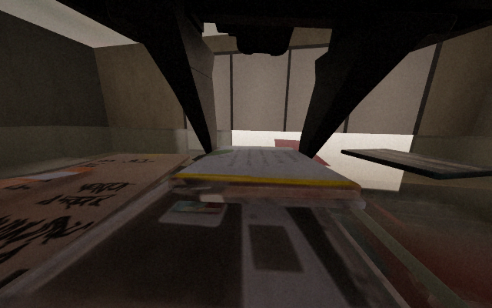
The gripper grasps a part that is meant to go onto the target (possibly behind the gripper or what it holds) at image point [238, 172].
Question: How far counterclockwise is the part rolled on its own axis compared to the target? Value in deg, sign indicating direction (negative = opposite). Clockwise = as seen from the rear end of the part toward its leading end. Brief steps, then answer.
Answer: Across its leading end, its midline runs from [205, 162] to [311, 165]
Matched to the target, that would run from [206, 162] to [311, 166]
So it's rolled about 1° counterclockwise
=> 1
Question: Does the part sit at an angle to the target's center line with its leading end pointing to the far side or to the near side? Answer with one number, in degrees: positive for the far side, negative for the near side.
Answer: -2
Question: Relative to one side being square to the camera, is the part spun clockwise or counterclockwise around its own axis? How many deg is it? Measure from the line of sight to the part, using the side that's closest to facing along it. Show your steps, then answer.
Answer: Across its leading end, its midline runs from [205, 162] to [311, 165]
Square to the camera, that would run from [206, 161] to [311, 166]
So it's rolled about 2° counterclockwise
=> 2° counterclockwise
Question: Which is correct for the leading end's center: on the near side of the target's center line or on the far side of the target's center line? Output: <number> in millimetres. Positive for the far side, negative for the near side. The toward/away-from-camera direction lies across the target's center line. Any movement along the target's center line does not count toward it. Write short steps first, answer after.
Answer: Leading end at [257, 164], target at [238, 172]
Gap along the axis ≈ 3.2 mm
Pushed straight on, it lands at [257, 169]
Its miss has a component of 3.3 px to the far side
Scale that way ≈ 0.6 px/mm
Offset = 3.3 / 0.6 = 5.5 mm
=> 5.5
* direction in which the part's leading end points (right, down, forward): [-0.02, 0.98, 0.19]
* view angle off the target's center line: 70°
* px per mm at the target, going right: 1.8
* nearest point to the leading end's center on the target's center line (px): [238, 166]
